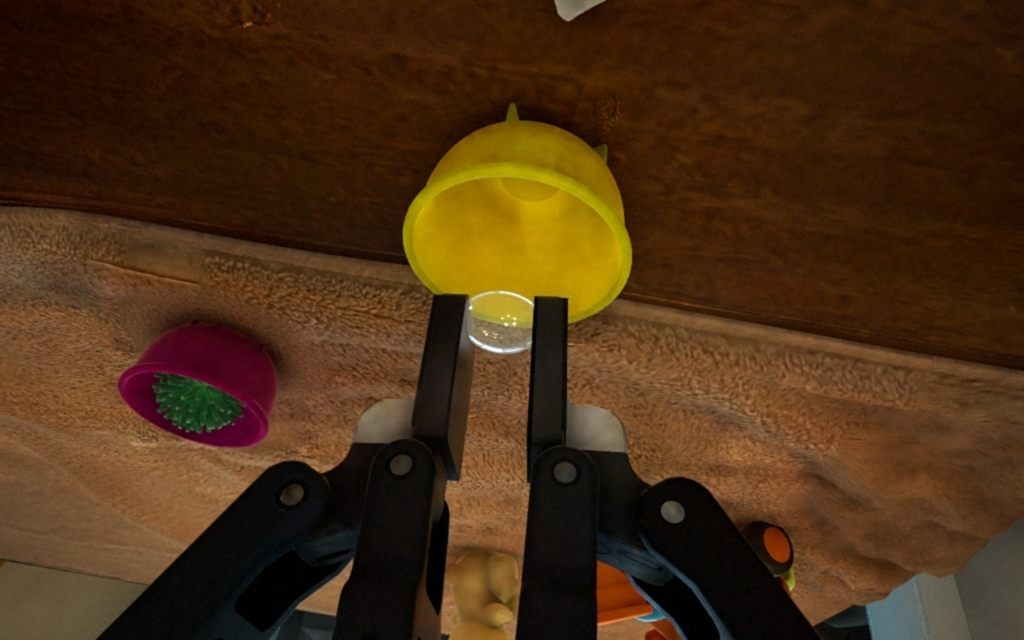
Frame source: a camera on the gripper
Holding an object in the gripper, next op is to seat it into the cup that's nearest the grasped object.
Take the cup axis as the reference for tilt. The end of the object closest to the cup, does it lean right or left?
It leans left.

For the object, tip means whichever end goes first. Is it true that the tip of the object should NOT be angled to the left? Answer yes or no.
yes

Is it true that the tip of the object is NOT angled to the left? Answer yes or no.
no

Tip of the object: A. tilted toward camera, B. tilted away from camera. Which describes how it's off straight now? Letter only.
B

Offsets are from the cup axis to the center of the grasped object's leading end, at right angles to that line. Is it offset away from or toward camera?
Toward

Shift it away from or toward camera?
Away
